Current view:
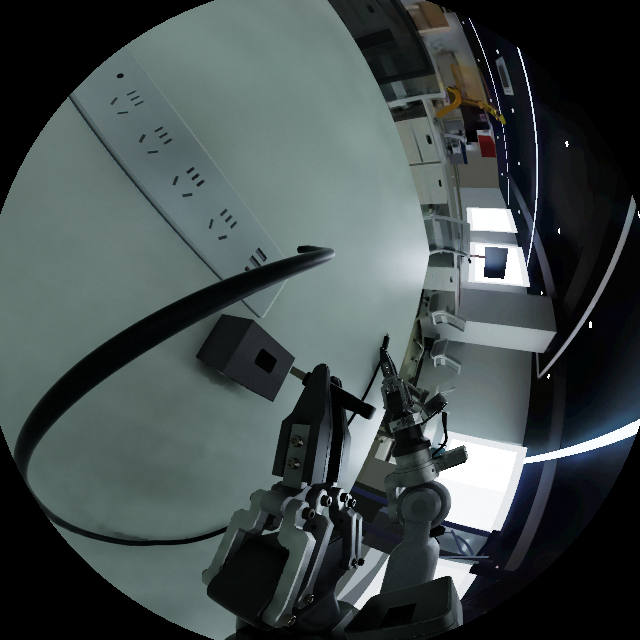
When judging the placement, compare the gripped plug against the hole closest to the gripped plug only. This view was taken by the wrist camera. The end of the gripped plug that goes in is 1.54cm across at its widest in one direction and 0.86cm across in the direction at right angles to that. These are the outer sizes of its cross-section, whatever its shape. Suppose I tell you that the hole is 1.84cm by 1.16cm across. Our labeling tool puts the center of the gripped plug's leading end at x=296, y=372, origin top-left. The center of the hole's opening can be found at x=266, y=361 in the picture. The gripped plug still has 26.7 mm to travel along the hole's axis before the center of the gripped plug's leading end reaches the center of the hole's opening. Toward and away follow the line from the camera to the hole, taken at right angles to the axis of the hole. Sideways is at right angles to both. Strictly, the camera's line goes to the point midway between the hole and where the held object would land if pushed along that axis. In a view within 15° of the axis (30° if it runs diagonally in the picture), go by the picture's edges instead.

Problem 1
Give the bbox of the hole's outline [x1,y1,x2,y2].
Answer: [253, 347, 277, 374]
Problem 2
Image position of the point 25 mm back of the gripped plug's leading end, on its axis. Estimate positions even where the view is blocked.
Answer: x=327, y=389
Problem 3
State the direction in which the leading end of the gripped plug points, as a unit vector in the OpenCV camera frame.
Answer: [-0.72, -0.24, 0.65]
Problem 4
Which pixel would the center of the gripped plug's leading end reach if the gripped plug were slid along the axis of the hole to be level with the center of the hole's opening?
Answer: x=267, y=362
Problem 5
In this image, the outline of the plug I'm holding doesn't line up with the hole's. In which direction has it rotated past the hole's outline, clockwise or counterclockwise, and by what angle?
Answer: Counterclockwise, 8°.
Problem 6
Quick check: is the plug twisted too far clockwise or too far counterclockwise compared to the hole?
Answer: counterclockwise
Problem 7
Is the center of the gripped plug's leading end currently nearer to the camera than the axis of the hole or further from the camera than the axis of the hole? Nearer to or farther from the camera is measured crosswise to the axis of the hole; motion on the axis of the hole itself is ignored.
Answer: further
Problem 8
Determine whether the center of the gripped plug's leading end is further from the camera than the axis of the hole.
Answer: yes
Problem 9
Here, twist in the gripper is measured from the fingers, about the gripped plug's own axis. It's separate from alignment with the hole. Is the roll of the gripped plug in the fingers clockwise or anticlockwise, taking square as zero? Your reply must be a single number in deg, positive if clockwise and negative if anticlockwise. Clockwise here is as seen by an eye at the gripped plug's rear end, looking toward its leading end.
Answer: -8
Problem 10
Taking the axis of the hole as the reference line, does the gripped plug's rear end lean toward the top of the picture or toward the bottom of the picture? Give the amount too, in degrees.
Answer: 9° down
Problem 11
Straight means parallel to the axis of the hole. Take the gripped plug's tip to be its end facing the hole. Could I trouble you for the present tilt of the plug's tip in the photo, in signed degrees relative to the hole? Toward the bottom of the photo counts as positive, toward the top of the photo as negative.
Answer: -9°
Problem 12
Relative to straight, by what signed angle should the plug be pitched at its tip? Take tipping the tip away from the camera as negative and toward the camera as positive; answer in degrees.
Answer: +2°
